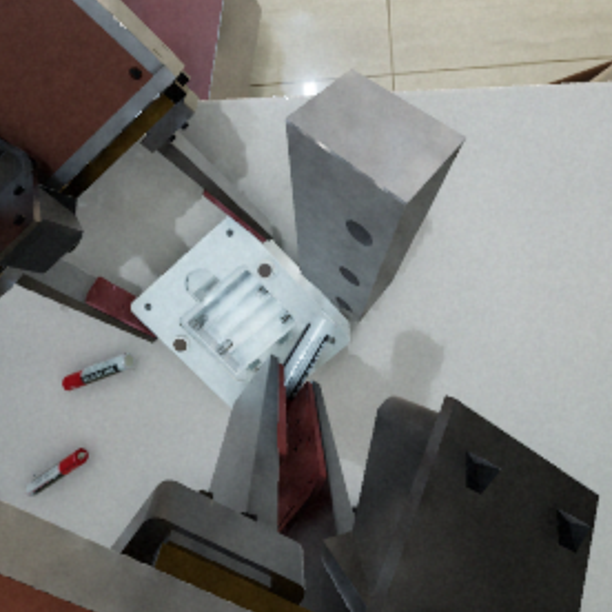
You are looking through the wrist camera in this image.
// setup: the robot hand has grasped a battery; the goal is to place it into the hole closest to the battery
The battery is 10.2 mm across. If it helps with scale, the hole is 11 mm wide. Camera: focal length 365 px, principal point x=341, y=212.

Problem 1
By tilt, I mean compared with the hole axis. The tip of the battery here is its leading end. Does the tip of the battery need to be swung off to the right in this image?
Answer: Yes.
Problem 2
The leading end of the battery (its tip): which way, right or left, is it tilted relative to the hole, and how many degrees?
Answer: Left, 10°
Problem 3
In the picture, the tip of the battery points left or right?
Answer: left
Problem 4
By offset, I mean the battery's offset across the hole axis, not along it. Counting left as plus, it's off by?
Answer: -4 mm
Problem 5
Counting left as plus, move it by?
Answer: 4 mm
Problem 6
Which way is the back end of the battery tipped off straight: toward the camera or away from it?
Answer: The back end is tipped away from the camera.
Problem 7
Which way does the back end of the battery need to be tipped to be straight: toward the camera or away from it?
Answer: The back end needs to be tipped toward the camera.
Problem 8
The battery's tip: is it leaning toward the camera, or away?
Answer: toward
